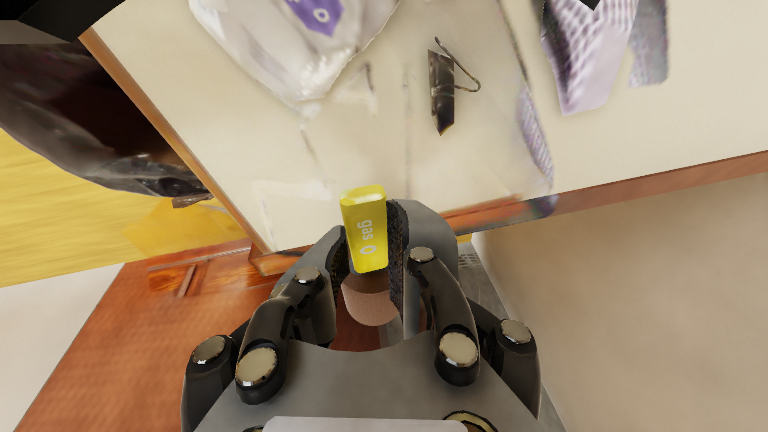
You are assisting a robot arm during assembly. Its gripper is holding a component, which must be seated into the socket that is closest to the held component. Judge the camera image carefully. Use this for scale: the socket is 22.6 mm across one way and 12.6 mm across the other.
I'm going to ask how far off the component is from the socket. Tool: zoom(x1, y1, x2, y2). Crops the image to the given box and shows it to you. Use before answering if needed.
zoom(270, 170, 430, 330)
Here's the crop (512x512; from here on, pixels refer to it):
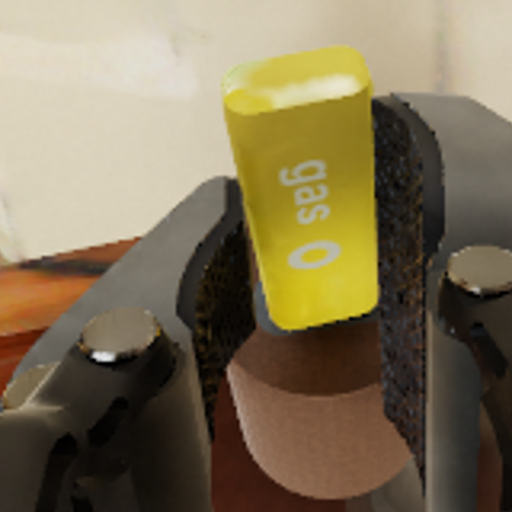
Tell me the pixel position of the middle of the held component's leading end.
(323, 301)
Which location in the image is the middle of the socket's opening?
(324, 295)
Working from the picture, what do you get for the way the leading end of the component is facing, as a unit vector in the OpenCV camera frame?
[0.03, 0.65, 0.76]
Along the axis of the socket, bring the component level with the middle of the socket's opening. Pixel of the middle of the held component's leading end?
(324, 306)
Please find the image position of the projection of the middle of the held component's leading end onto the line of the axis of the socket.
(324, 290)
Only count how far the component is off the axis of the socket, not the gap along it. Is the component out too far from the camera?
No
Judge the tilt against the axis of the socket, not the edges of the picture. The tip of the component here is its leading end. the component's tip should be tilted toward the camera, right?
yes
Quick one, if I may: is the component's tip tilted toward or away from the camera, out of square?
Away
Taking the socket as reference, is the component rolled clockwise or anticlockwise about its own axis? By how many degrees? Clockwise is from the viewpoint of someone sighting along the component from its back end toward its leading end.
4° anticlockwise
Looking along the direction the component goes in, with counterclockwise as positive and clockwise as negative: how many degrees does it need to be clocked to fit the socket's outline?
-4°
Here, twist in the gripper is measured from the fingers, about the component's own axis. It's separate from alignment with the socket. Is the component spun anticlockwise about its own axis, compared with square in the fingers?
Yes
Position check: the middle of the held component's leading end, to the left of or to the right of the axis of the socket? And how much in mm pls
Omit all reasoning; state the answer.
0 mm
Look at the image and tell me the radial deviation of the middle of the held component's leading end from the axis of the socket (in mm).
3
